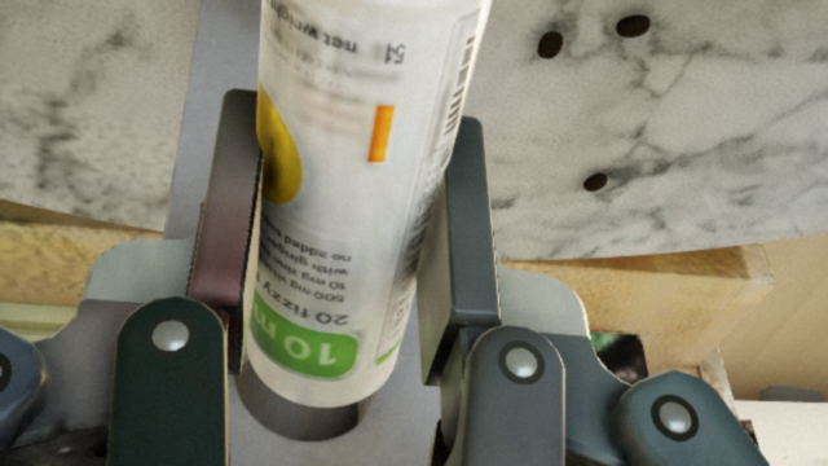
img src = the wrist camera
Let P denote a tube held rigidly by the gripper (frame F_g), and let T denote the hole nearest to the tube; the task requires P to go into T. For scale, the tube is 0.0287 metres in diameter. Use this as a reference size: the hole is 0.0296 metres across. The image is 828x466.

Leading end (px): (323, 342)
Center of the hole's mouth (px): (307, 372)
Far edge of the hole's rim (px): (331, 315)
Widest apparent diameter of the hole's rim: 146 px
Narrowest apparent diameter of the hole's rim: 130 px
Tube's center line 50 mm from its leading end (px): (354, 142)
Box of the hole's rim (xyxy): [234, 309, 377, 441]
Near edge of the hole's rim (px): (280, 435)
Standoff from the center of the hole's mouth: 14.2 mm
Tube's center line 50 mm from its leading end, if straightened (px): (394, 175)
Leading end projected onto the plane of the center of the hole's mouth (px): (308, 375)

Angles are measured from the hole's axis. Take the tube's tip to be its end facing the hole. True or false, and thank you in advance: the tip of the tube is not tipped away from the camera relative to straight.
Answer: True

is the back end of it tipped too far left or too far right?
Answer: left

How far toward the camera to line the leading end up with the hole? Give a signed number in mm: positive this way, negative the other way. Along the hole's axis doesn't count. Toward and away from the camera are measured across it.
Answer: -0.6
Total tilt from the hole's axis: 9°
